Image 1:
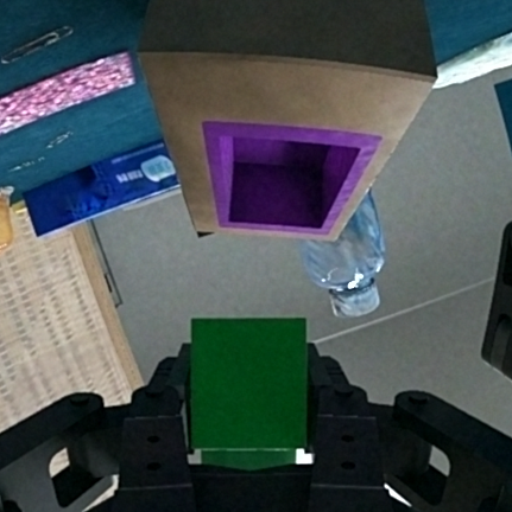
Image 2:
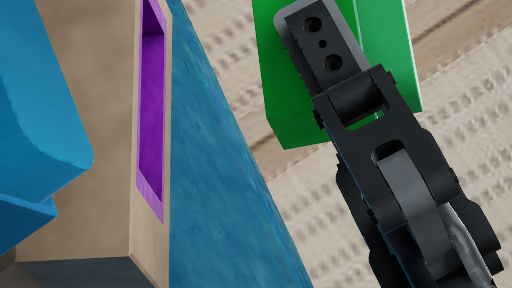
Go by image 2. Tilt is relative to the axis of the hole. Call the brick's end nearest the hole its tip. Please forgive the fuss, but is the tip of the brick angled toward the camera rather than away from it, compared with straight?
No
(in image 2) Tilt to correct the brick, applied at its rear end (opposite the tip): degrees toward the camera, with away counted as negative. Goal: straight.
-2°
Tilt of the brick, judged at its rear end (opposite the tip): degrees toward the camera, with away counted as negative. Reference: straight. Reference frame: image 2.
2°
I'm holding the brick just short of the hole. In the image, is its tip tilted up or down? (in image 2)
Down
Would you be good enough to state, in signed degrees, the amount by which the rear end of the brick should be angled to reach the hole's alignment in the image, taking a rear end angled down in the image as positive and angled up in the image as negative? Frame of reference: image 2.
+7°
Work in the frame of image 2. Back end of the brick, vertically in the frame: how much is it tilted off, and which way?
7°, up
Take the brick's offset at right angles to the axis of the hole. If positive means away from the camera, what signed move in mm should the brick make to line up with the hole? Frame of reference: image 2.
-13.7 mm
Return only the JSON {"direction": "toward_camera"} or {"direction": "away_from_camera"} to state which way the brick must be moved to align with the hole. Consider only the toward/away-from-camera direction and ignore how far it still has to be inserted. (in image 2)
{"direction": "toward_camera"}
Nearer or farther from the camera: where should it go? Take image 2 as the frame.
nearer
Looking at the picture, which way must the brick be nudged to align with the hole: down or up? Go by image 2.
Down
